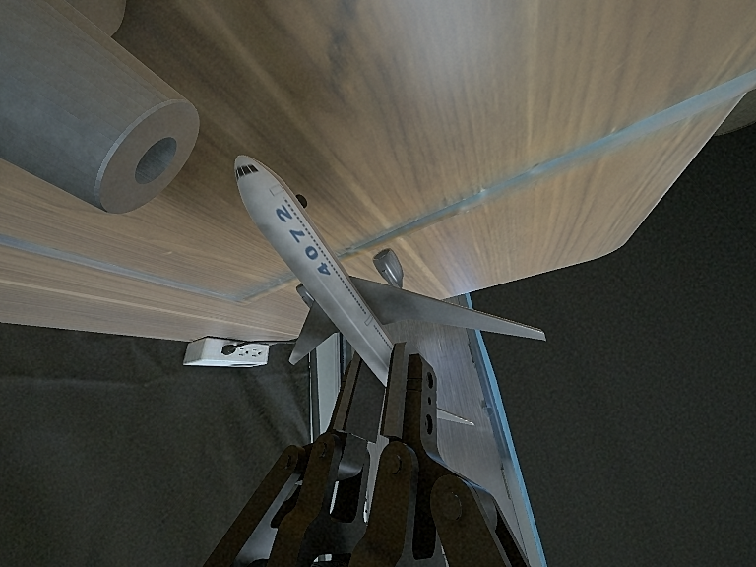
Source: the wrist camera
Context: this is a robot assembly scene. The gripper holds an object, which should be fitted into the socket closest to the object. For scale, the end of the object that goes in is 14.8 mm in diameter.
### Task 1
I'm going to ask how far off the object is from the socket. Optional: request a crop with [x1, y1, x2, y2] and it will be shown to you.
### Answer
[60, 0, 380, 320]
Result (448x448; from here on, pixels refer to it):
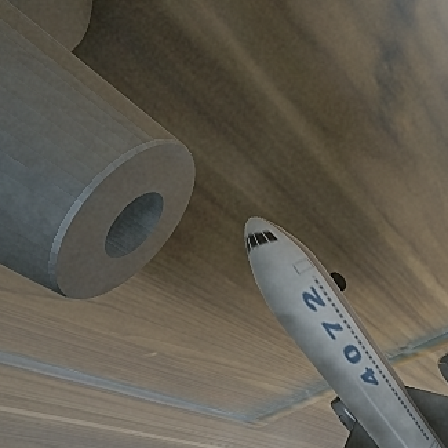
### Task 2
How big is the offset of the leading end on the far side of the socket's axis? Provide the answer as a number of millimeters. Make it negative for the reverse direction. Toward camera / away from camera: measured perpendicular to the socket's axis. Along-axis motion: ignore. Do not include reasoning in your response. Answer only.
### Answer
-1.4
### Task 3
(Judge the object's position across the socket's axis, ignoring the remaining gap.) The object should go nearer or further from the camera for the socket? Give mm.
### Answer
Further, 1.4 mm.
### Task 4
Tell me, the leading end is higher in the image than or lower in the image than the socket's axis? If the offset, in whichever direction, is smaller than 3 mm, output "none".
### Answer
Higher
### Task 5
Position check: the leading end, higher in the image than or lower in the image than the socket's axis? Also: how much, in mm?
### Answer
Higher, 15.5 mm
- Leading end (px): x=250, y=217
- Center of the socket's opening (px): x=136, y=225
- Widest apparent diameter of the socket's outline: 80 px
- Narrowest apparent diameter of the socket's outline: 37 px
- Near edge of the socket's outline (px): x=116, y=217
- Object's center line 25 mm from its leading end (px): x=321, y=317
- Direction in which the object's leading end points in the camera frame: [-0.48, -0.79, -0.39]
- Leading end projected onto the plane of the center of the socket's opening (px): x=178, y=161
